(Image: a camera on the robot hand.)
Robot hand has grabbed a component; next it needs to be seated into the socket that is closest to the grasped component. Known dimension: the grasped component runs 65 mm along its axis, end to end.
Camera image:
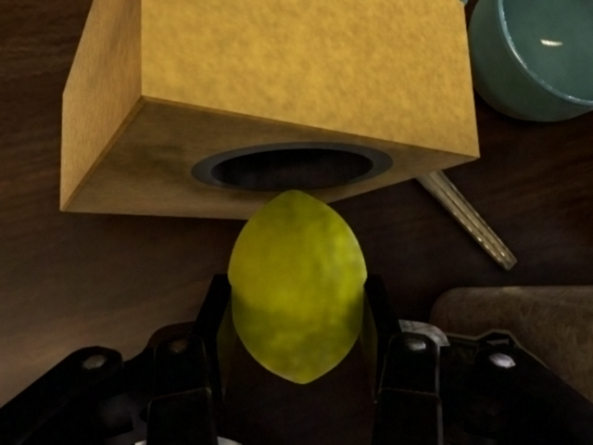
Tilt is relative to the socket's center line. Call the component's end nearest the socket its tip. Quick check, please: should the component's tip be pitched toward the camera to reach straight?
No
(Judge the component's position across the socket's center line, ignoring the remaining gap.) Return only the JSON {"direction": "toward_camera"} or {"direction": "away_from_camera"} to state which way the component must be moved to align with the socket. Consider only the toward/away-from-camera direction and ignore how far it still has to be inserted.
{"direction": "toward_camera"}
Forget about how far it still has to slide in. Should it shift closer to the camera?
Yes
